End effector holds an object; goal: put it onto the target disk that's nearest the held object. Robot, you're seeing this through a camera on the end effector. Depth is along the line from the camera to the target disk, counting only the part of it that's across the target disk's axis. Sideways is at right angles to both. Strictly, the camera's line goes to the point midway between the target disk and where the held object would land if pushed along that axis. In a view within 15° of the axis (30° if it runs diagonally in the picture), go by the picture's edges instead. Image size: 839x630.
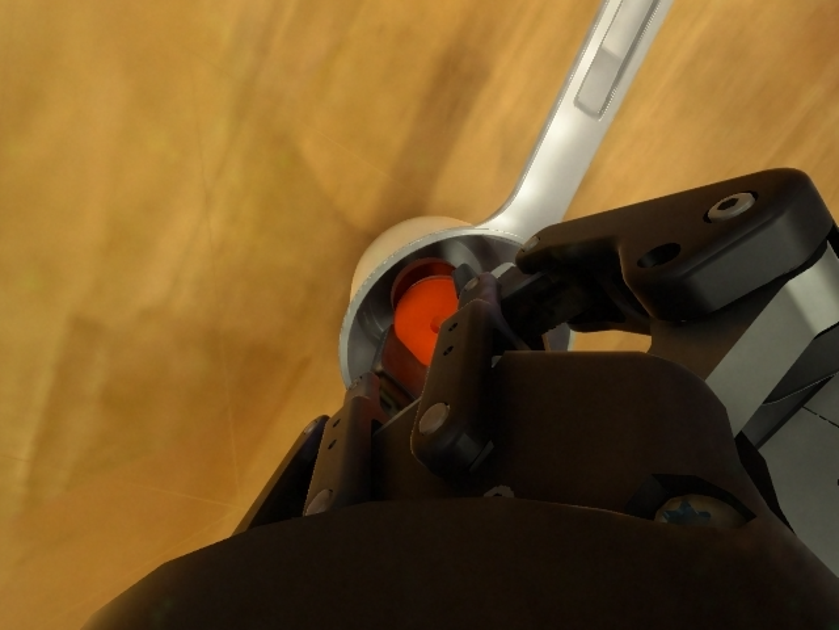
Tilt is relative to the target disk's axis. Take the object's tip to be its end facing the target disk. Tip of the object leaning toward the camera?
No

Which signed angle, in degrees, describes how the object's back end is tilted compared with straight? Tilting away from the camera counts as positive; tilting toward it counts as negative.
-19°

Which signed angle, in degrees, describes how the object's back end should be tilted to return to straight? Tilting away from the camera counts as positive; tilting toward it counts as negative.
+19°

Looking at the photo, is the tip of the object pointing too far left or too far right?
It's pointing too far right.
